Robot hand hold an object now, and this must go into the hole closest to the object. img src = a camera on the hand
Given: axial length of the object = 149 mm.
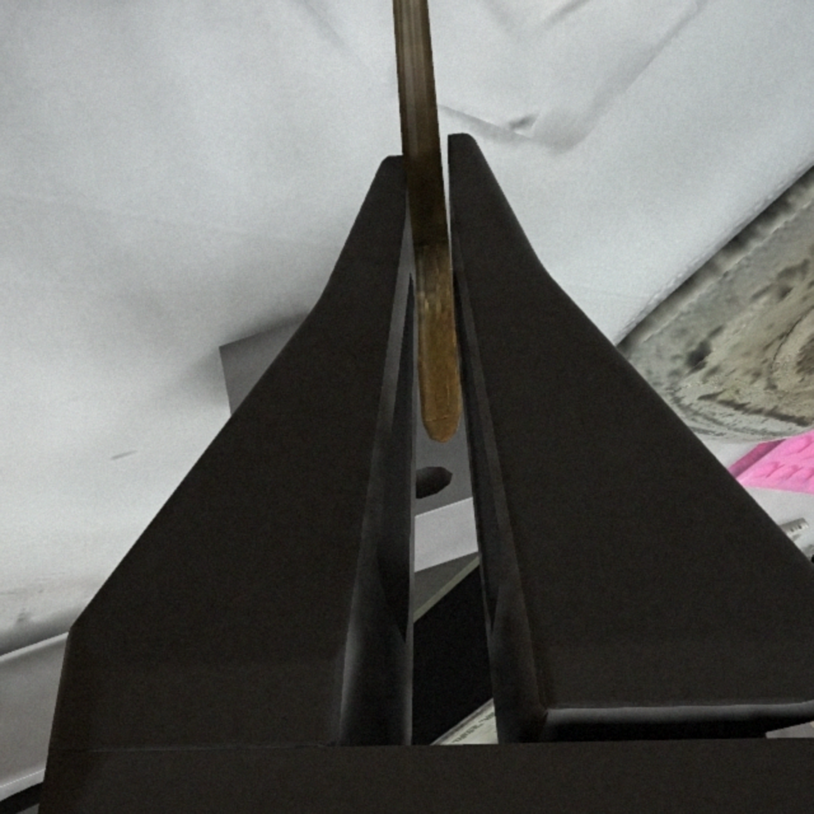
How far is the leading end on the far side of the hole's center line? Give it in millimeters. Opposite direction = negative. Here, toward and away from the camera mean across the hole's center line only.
-3.4
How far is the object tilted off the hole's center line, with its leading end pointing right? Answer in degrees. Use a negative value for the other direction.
-5.4
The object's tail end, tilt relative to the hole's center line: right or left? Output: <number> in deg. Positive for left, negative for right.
-5.4
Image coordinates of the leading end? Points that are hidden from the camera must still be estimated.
(443, 439)
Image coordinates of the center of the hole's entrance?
(424, 482)
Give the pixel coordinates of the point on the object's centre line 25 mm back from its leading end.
(438, 368)
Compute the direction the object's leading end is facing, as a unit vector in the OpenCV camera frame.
[0.08, 0.53, 0.84]
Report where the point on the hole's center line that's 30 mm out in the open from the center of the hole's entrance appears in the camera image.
(401, 415)
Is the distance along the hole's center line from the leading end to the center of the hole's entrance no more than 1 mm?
No
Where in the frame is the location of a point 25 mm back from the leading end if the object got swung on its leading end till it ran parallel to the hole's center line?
(424, 370)
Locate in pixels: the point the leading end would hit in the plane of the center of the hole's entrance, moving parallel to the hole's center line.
(456, 486)
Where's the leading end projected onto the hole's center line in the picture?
(408, 435)
